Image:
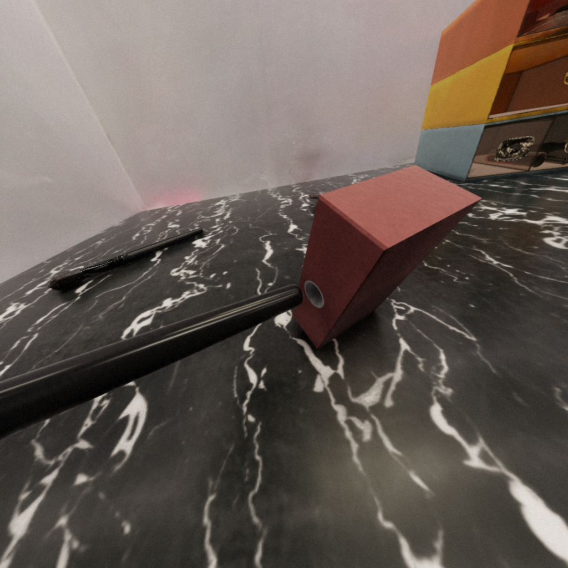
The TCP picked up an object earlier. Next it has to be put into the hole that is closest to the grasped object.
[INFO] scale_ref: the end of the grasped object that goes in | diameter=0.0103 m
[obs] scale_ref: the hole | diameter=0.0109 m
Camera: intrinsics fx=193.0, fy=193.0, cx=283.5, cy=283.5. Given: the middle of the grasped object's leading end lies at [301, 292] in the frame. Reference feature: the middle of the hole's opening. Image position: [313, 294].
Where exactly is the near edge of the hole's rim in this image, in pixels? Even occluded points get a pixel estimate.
[319, 291]
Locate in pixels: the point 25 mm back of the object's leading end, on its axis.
[243, 315]
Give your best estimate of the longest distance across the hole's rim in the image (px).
27
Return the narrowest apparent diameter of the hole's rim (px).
12
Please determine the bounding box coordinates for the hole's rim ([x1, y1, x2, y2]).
[305, 282, 322, 306]
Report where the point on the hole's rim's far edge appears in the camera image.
[308, 296]
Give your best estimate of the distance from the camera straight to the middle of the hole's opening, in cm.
8.1 cm
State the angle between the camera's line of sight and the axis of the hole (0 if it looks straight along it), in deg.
62.3
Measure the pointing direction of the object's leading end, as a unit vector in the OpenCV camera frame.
[0.85, -0.30, 0.43]
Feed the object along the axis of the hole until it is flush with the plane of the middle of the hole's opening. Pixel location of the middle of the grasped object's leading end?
[310, 287]
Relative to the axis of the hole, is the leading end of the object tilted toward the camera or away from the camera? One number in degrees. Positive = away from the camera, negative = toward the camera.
5.0
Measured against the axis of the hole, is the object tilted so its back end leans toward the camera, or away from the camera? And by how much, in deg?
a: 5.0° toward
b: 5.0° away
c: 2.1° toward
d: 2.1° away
a
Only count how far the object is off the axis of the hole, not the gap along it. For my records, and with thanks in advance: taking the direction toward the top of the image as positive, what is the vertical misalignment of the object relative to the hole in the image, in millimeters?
+3.0 mm
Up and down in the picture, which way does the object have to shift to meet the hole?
Down
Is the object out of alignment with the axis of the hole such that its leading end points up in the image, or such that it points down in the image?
Down
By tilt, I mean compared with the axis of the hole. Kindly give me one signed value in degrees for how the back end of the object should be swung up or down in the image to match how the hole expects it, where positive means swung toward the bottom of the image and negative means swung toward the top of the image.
+5.2°
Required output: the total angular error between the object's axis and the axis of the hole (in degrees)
7.2
